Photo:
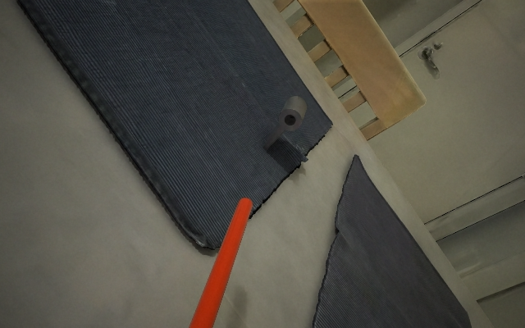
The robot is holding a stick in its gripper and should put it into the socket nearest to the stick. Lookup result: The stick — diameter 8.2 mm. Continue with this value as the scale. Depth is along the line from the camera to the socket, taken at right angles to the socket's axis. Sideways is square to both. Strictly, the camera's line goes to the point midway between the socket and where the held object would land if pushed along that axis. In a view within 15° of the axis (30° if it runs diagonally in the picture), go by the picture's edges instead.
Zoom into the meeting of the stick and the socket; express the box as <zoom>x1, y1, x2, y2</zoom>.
<zoom>120, 40, 350, 270</zoom>
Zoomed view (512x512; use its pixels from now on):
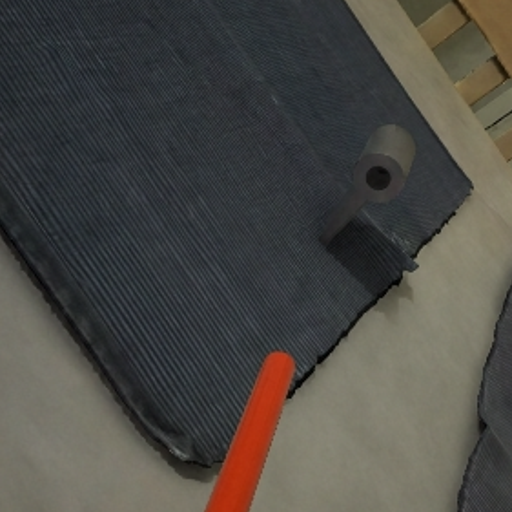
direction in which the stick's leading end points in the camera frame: [0.14, -0.40, 0.90]
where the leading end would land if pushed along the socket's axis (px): (377, 157)
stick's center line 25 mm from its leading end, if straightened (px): (253, 421)
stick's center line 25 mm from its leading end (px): (260, 419)

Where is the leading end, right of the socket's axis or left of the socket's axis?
left

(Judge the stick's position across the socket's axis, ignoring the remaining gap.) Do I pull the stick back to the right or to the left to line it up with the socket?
right
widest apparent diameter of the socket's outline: 26 px
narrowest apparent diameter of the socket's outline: 24 px

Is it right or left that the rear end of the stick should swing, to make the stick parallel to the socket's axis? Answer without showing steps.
left

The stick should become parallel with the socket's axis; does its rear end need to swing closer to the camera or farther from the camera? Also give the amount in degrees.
3 degrees farther

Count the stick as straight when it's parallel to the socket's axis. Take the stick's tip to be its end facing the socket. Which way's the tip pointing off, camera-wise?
Away from the camera.

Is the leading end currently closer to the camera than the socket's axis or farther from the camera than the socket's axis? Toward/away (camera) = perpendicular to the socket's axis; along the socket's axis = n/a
closer
